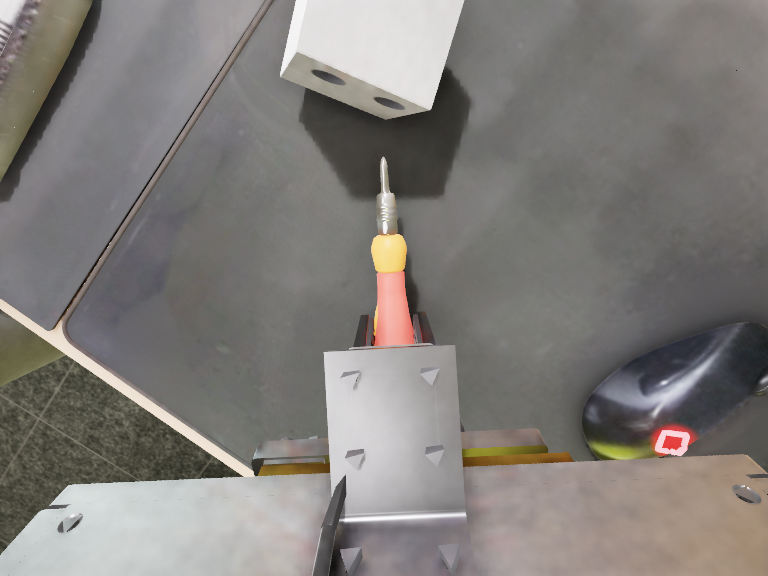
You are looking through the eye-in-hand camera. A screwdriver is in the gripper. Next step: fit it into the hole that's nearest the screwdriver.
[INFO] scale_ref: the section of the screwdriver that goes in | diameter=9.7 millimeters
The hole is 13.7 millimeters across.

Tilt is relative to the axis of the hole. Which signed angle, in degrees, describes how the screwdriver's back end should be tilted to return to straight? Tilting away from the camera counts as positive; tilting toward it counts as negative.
+2°
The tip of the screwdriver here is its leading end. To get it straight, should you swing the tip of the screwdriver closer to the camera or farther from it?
closer
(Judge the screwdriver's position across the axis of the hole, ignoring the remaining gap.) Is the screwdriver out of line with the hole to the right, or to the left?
right
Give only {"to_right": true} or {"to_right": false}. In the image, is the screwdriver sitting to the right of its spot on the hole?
{"to_right": true}
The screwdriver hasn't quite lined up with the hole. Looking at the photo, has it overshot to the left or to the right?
It has overshot to the right.
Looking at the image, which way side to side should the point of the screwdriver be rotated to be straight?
Right
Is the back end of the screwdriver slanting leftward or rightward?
It slants rightward.
